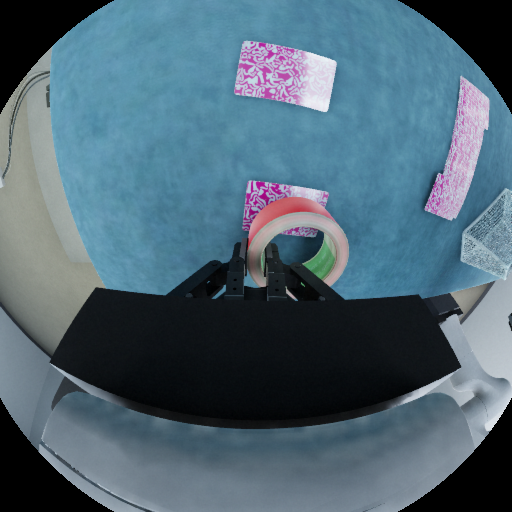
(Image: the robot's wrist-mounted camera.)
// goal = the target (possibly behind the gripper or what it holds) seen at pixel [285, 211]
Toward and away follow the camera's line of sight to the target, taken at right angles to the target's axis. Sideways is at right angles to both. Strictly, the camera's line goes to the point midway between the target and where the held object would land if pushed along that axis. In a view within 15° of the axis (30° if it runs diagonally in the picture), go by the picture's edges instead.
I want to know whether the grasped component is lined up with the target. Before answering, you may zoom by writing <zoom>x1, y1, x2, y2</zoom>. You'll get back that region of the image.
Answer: <zoom>200, 120, 370, 290</zoom>
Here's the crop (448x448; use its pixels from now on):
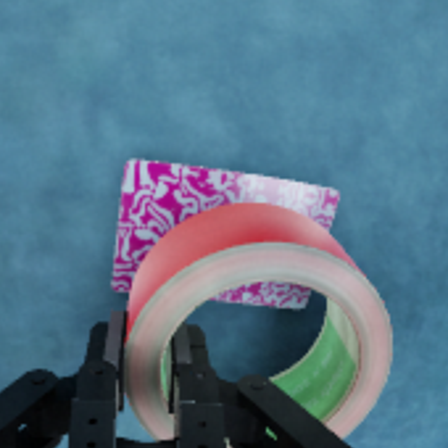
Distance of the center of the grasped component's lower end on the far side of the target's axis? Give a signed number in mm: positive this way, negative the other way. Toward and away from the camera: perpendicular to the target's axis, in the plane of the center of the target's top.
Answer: 33
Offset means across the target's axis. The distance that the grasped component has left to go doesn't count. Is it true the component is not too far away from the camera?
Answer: No
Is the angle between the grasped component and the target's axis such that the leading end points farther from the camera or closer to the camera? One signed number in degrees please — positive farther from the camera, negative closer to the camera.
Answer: 5
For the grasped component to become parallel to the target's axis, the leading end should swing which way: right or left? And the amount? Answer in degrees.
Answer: left, 1°
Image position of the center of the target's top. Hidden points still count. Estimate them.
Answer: (225, 239)
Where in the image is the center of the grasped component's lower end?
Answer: (244, 314)
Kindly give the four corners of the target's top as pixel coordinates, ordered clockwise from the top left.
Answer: (125, 160), (340, 190), (305, 308), (111, 291)
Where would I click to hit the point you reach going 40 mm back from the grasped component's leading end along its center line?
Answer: (260, 366)
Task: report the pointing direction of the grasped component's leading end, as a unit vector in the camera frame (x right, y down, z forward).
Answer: [0.01, -0.55, 0.84]
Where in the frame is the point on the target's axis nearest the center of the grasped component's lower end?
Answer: (228, 247)
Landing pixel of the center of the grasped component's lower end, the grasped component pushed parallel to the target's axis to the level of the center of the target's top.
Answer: (241, 305)
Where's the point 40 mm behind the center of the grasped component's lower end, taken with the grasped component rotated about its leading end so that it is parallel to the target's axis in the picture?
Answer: (265, 372)
